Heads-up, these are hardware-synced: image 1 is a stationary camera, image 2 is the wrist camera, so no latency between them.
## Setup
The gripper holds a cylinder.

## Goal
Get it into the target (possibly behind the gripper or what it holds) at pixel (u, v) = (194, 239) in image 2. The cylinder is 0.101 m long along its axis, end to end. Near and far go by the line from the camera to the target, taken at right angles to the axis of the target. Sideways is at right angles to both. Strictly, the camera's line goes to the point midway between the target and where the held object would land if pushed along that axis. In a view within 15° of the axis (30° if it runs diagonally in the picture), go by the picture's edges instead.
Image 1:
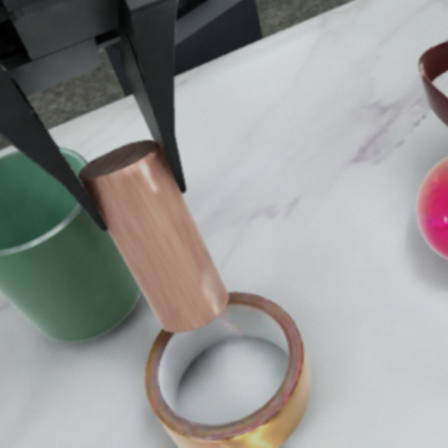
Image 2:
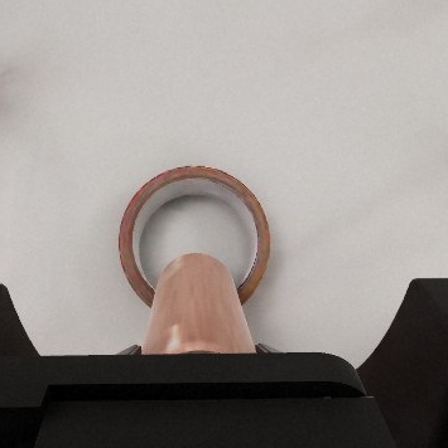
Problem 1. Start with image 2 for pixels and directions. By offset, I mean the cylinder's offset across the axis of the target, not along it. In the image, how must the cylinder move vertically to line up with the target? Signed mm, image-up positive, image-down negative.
+30.7 mm
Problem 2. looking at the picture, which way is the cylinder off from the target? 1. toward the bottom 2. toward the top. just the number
1
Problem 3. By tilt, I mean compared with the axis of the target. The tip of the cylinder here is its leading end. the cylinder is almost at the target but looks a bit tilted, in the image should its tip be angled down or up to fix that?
its tip should be angled down.
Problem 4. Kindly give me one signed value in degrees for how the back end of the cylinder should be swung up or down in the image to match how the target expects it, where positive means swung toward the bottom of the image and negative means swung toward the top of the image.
-22°
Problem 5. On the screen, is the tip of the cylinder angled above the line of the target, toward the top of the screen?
Yes
